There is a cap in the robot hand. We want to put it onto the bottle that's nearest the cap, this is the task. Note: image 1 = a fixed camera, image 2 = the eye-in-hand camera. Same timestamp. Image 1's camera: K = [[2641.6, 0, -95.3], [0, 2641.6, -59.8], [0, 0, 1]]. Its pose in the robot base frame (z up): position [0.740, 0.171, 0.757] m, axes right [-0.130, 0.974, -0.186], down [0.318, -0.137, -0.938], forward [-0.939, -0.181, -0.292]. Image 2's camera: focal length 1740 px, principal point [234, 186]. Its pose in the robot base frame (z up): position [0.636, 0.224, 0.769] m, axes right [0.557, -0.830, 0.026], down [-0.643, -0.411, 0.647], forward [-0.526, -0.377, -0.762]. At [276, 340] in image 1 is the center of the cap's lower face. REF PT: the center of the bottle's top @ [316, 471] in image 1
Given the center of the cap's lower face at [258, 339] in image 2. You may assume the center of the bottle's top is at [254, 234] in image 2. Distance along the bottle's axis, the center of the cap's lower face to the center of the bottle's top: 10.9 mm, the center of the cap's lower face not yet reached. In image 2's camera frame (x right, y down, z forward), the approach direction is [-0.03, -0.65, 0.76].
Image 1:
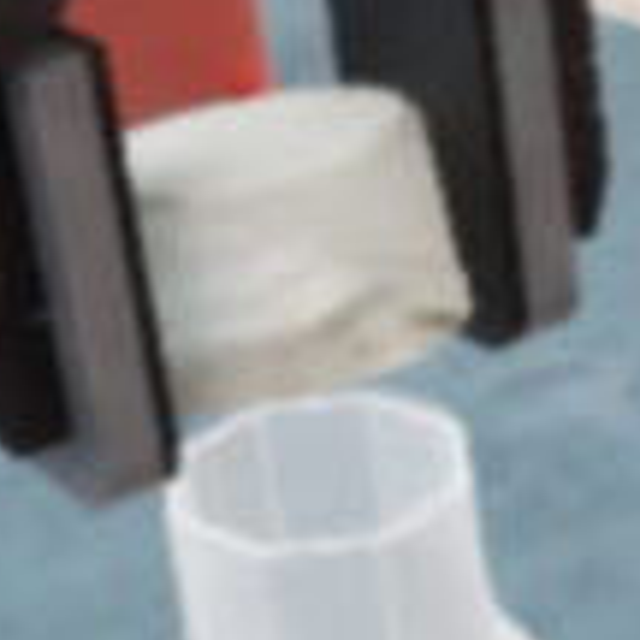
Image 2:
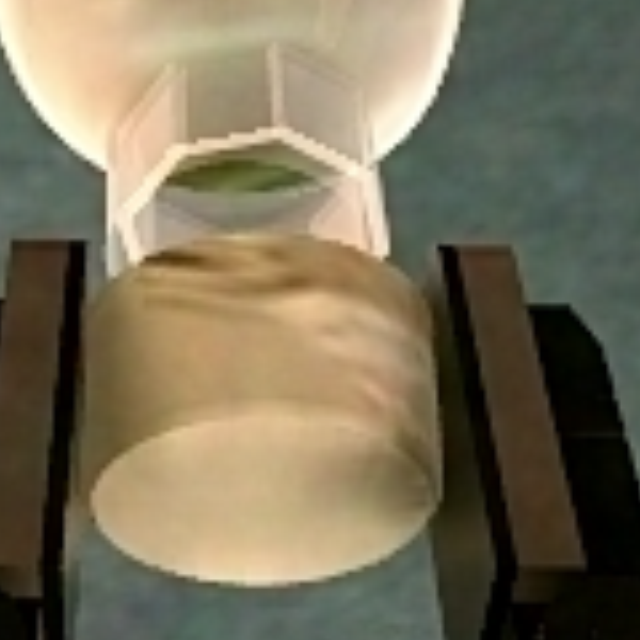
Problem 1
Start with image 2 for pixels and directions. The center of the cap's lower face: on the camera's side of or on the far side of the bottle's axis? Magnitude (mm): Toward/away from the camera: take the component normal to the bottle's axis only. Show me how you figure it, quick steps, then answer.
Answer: Image 2: leading end at [258, 339], bottle at [254, 234]
Image 1: leading end at [276, 340], bottle at [316, 471]
Let g be the gap along the axis, d the offset away from image 2's camera, and s the offset to the right in image 2
s ≈ -0.1 mm
In image 2 it looks 9.5 mm out along the axis: 0.67 g + 0.74 d = 9.5
In image 1 it looks 10.8 mm out along the axis: 0.87 g + 0.41 d - 0.27 s = 10.8
Solving: g = 11.0 mm, d = 2.8 mm
Answer: far side, 2.8 mm

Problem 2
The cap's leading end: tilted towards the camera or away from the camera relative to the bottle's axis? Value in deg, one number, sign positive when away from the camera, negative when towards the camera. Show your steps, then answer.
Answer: Leading end at [258, 339]
10 mm back along its center line: [260, 435]
If it were straight, that would be at [263, 422]
The difference has a component of 14.1 px away from the camera
At about 7.78 px/mm, that's 14.1 / 7.78 = 1.8 mm
Its rear end leans asin(1.8 / 10) = 10° that way, so its leading end points towards the camera
Answer: -10
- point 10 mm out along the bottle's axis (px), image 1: [298, 362]
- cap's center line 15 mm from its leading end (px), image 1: [233, 164]
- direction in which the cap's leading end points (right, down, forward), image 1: [0.25, 0.96, 0.12]
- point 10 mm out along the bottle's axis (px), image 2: [258, 308]
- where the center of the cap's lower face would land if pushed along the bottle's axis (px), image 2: [254, 257]
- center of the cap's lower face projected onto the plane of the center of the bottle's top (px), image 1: [295, 458]

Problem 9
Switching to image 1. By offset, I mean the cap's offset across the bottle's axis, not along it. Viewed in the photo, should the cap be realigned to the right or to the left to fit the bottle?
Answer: Right

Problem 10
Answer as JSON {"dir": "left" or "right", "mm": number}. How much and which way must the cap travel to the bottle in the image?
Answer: {"dir": "right", "mm": 1.5}

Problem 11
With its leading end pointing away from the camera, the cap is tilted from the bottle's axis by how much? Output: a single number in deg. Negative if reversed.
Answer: -10

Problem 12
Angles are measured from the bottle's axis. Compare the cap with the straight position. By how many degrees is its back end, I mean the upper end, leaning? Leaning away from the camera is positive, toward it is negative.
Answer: +10°
